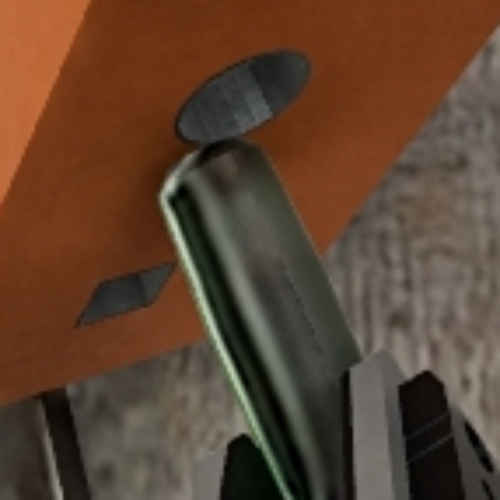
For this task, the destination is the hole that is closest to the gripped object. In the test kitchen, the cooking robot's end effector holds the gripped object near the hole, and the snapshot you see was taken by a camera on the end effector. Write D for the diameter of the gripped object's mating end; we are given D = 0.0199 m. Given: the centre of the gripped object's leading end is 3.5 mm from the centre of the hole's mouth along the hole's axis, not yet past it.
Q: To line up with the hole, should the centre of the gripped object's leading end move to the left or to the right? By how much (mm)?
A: 10.3 mm right
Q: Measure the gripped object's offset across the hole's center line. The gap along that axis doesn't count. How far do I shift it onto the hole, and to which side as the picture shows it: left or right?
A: 10.3 mm to the right
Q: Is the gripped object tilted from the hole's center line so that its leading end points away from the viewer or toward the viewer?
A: Toward
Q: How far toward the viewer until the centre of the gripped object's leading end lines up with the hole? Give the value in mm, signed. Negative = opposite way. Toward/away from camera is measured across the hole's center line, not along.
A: 4.9
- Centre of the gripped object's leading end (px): (203, 157)
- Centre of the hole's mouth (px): (244, 99)
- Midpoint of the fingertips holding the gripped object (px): (332, 491)
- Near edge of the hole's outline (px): (231, 68)
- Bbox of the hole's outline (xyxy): [179, 54, 306, 141]
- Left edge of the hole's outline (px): (181, 132)
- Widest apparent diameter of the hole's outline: 141 px
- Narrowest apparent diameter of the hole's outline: 62 px
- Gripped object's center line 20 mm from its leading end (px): (256, 276)
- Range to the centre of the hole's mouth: 18.3 cm
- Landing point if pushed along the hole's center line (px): (195, 139)
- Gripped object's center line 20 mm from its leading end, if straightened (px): (254, 270)
